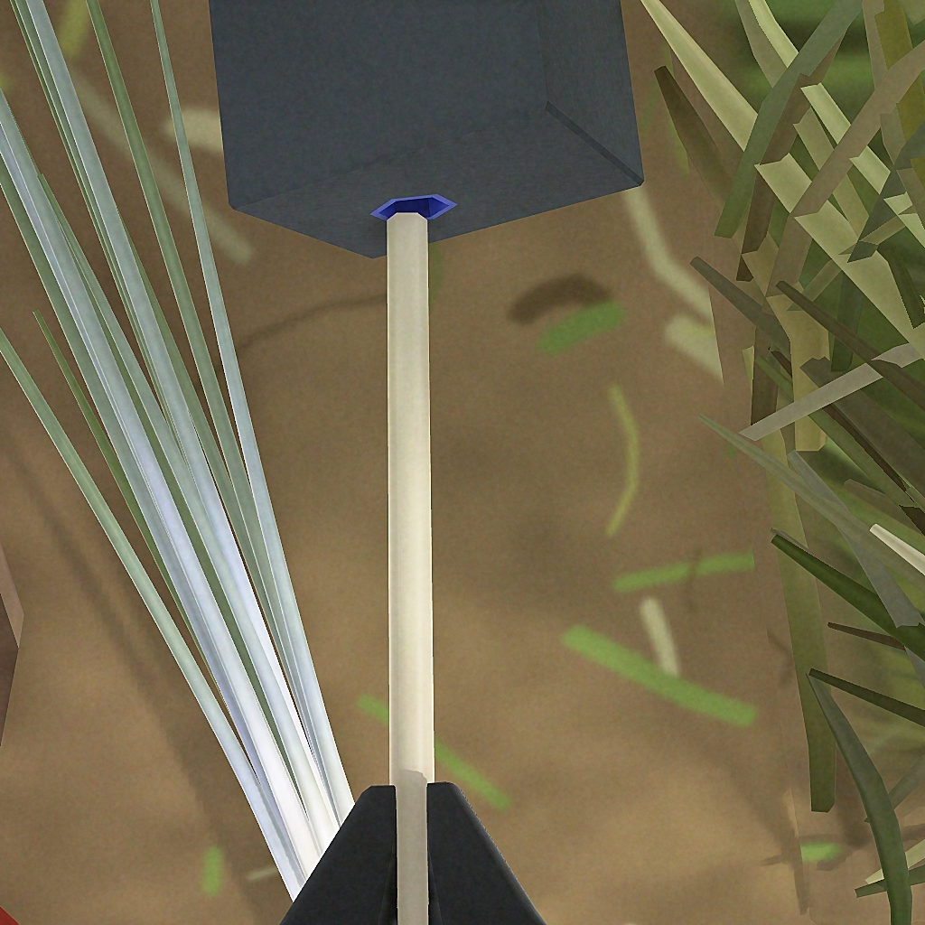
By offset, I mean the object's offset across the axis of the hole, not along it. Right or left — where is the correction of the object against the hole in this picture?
Right

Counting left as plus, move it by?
-1 mm

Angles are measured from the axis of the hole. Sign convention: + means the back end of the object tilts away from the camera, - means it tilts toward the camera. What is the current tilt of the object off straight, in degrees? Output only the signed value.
-6

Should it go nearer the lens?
Yes

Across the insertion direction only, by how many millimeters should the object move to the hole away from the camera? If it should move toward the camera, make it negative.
-2 mm

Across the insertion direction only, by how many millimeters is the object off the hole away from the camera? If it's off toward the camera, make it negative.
+2 mm

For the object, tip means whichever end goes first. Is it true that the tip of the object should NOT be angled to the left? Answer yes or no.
no

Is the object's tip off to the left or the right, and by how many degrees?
The right, 6°
